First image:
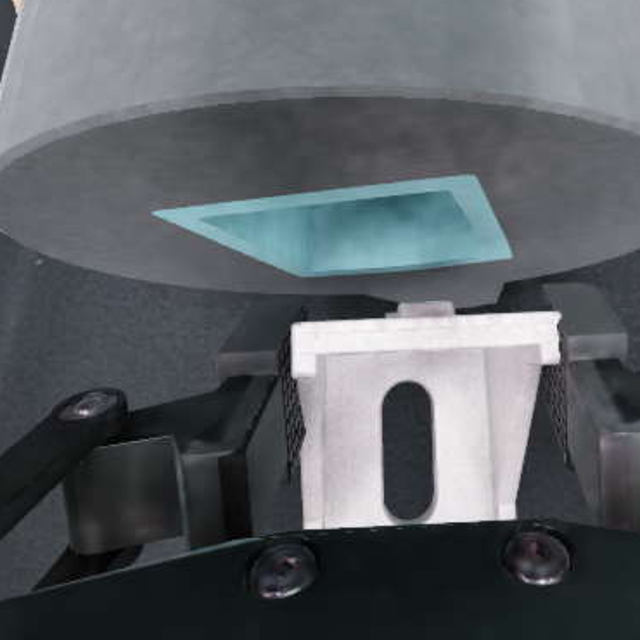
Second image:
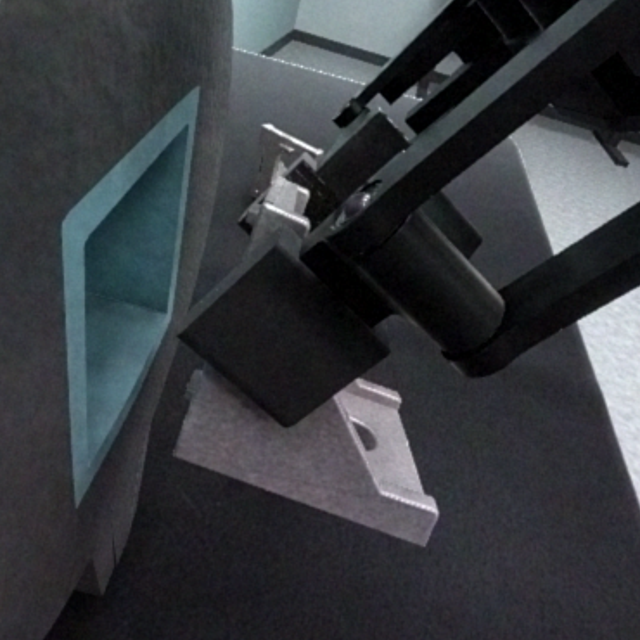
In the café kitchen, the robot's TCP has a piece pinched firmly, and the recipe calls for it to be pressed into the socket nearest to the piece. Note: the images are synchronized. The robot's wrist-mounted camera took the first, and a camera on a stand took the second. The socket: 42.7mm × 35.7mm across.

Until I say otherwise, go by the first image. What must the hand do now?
Tilt the piece's rear end 6° toward the camera, pivoting on its leading end. Roll it 20° counterclockwise, as seen from its rear end. Shift the piece 7.2 mm left and 1.2 mm toward the camera. Then push it straight in.
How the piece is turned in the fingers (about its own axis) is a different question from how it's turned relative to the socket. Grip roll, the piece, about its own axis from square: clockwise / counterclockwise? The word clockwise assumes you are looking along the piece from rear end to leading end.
Clockwise
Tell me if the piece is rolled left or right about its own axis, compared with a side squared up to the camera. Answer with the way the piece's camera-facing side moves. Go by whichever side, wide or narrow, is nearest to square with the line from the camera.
Right
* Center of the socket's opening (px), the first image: (367, 240)
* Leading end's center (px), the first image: (413, 307)
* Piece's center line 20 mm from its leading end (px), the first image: (417, 445)
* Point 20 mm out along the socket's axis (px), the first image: (367, 370)
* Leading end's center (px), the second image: (217, 301)
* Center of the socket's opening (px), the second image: (139, 294)
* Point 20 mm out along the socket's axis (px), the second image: (268, 328)
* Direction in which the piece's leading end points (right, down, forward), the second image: [-0.94, -0.35, -0.05]
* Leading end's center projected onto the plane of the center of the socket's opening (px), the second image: (153, 284)
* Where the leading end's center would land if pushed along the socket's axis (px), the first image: (411, 241)
